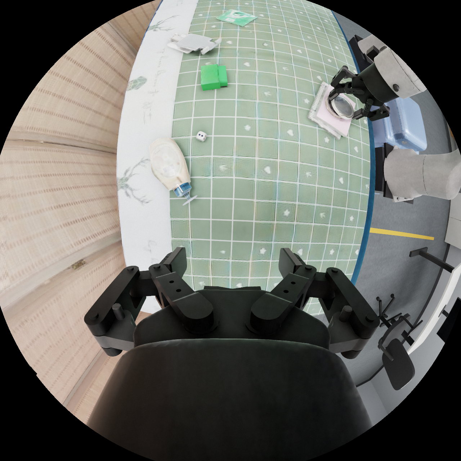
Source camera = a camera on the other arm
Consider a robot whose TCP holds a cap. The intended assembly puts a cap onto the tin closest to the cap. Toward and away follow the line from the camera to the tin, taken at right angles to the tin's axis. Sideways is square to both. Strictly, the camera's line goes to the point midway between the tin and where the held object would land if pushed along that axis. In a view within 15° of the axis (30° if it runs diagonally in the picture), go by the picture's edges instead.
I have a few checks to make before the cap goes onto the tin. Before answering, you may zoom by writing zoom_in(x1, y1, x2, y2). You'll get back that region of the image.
zoom_in(290, 50, 390, 150)
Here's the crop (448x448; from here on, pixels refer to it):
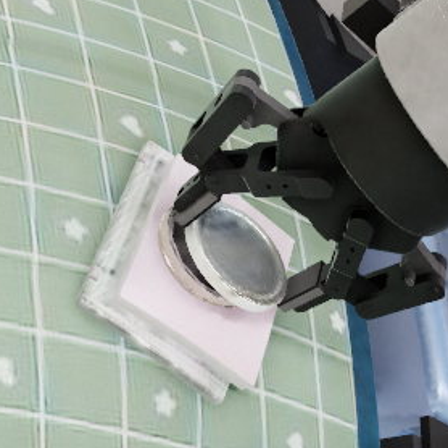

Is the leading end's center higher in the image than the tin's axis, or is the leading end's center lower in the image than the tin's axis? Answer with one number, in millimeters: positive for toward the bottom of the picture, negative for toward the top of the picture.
9.0

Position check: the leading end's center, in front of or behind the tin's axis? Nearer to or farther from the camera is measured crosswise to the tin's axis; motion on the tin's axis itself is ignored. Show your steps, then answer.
Leading end at (233, 258), tin at (216, 249)
Gap along the axis ≈ 4.3 mm
Pushed straight on, it lands at (229, 260)
Its miss has a component of 4.1 px away from the viewer
Scale that way ≈ 1.12 px/mm
Offset = 4.1 / 1.12 = 3.7 mm
Answer: Behind

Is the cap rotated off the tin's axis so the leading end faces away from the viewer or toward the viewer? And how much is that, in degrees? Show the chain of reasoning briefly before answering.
Leading end at (233, 258)
10 mm back along its center line: (244, 251)
If it were straight, that would be at (243, 252)
The difference has a component of 1.1 px away from the viewer
At about 1.11 px/mm, that's 1.1 / 1.11 = 1.0 mm
Its tail end leans asin(1.0 / 10) = 6° that way, so its leading end points toward the viewer
Answer: Toward, 6°

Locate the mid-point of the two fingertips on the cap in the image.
(234, 256)

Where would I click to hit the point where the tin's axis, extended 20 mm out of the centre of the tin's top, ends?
(235, 236)

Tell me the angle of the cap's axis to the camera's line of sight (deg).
51°

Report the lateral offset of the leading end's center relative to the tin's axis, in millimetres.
9.7 mm
